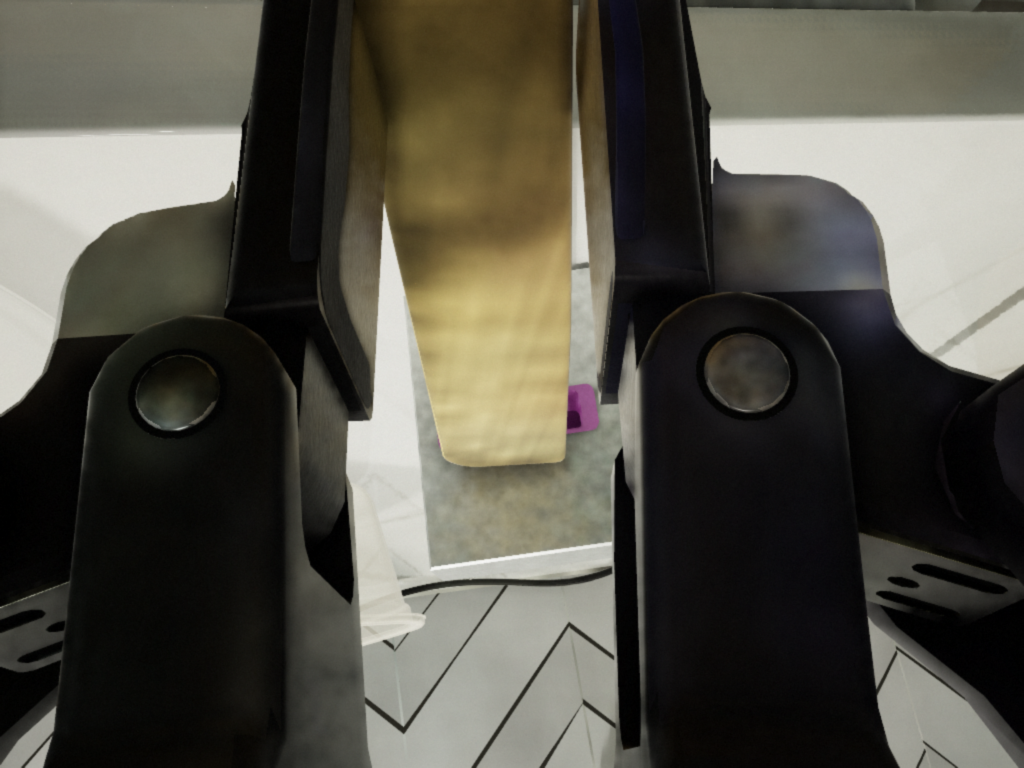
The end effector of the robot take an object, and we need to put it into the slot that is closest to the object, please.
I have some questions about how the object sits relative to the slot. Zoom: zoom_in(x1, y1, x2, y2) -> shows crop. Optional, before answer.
zoom_in(400, 300, 690, 590)
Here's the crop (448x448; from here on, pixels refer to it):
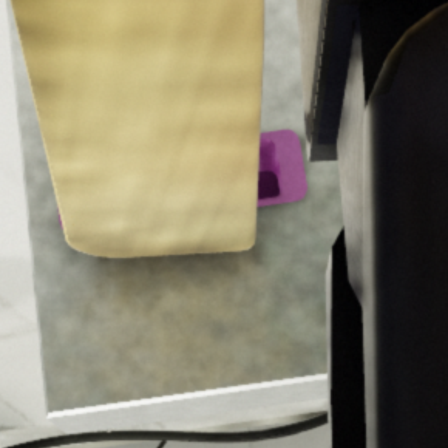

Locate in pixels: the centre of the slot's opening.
(179, 181)

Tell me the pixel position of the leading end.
(159, 238)

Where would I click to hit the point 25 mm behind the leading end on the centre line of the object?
(158, 191)

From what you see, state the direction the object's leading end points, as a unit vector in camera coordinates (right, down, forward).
[0.00, 0.33, 0.94]

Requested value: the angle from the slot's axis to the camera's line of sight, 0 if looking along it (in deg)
17

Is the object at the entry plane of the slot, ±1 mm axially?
yes

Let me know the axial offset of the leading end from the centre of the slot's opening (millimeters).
0.8

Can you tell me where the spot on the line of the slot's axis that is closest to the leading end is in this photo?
(179, 179)

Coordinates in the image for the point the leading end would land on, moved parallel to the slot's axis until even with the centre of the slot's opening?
(159, 239)

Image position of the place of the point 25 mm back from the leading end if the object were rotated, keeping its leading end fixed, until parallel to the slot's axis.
(142, 193)

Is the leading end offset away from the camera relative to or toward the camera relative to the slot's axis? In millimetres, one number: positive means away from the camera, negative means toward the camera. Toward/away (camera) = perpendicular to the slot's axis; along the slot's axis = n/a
-8.1

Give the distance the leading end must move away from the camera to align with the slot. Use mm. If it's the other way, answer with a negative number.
8.1

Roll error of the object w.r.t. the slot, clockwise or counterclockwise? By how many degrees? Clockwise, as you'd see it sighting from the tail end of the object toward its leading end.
5 deg clockwise

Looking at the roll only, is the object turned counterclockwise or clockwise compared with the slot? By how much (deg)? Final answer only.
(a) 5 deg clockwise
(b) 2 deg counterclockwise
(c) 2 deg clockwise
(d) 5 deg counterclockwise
a

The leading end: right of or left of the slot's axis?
left

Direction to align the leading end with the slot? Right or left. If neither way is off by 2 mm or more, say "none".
right
